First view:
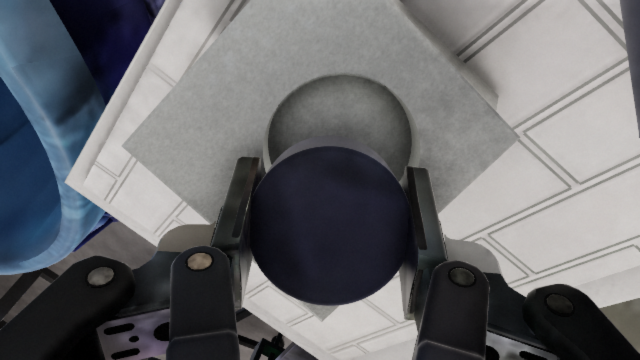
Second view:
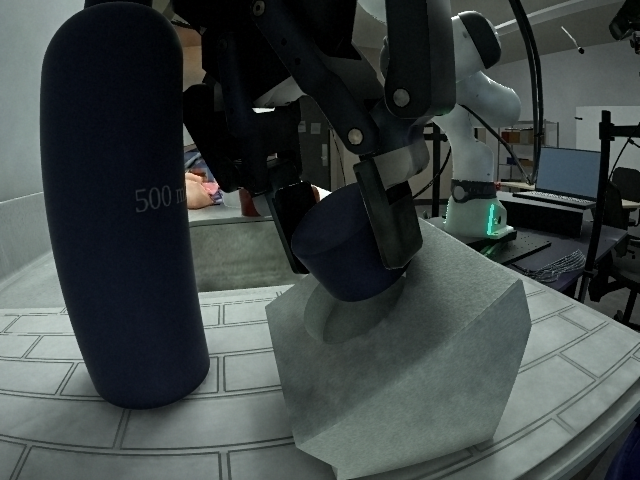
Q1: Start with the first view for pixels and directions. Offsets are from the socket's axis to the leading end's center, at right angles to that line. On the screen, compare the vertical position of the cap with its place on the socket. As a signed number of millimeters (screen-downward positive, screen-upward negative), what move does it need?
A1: -15.5 mm
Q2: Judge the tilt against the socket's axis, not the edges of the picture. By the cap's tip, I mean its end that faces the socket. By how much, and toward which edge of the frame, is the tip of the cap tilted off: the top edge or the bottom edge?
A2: 3° toward the bottom edge
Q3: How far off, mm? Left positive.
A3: 3.5 mm
